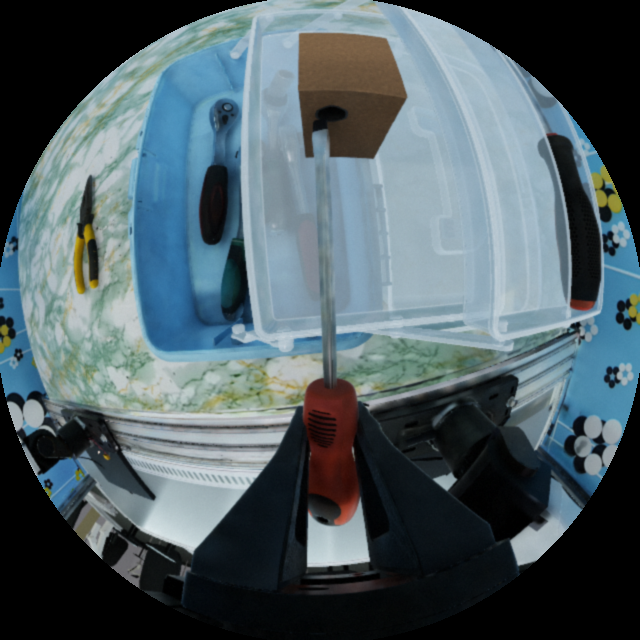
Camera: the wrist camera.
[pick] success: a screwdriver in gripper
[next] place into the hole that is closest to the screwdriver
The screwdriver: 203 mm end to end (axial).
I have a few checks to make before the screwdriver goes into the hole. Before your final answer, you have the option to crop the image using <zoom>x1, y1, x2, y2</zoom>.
<zoom>270, 80, 370, 180</zoom>
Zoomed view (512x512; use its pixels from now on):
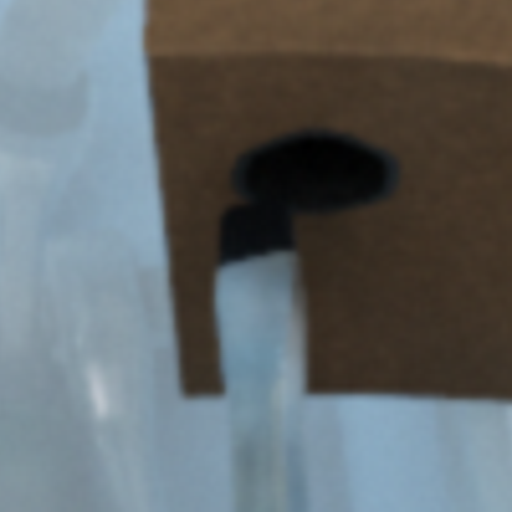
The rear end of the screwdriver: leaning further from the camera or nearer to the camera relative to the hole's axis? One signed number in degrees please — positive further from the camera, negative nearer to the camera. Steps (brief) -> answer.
Leading end at (254, 204)
20 mm back along its center line: (268, 422)
If it were straight, that would be at (265, 421)
The difference has a component of 1.7 px further from the camera
At about 6.48 px/mm, that's 1.7 / 6.48 = 0.3 mm
Its rear end leans asin(0.3 / 20) = 1° that way, so its leading end points nearer to the camera
So: 1
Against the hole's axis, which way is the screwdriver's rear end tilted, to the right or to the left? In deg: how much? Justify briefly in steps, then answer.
Leading end at (254, 204)
20 mm back along its center line: (268, 422)
If it were straight, that would be at (265, 421)
The difference has a component of 2.4 px to the right
At about 15.05 px/mm, that's 2.4 / 15.05 = 0.2 mm
Its rear end leans asin(0.2 / 20) = 1° that way, so its leading end points to the left
So: 1 degree right
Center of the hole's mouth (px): (316, 176)
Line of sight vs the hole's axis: 50 degrees
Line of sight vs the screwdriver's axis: 52 degrees
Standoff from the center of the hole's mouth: 2.7 mm
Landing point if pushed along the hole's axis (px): (253, 179)
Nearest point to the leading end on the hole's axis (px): (318, 201)
